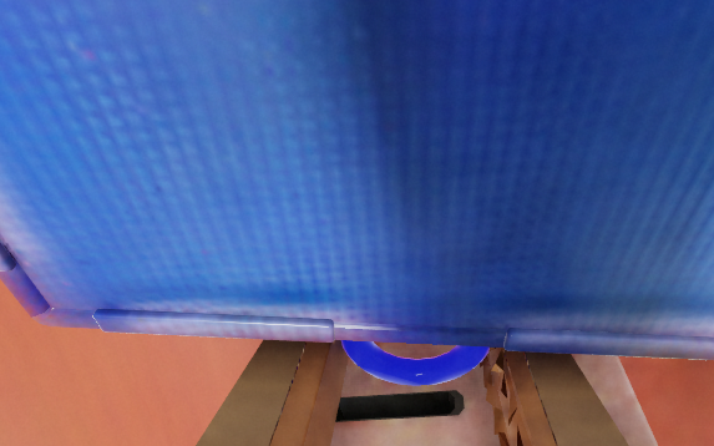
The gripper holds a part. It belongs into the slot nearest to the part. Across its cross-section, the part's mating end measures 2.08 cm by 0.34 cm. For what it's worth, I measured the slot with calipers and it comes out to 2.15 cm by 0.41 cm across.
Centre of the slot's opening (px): [391, 406]
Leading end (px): [412, 379]
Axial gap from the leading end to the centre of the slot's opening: 8.7 mm
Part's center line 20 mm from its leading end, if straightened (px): [394, 286]
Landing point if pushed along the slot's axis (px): [418, 409]
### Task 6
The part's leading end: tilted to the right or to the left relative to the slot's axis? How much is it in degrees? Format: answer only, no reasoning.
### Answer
9° left
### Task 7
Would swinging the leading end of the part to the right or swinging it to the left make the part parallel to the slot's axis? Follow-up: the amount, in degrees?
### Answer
9° right
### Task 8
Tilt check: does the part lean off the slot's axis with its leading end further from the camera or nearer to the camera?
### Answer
Further
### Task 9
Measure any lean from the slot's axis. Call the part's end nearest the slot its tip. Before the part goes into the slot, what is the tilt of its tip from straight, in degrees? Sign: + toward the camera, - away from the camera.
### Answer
-3°
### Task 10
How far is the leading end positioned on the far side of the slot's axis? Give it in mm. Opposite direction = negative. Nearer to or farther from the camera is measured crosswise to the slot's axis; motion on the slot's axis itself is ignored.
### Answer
-1.9
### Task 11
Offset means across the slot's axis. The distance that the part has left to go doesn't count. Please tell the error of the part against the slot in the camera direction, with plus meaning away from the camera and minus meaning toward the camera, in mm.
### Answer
-1.9 mm
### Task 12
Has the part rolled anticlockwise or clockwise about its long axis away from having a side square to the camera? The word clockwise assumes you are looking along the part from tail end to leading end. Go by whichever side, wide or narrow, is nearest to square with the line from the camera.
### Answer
Anticlockwise
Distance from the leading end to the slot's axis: 4.7 mm
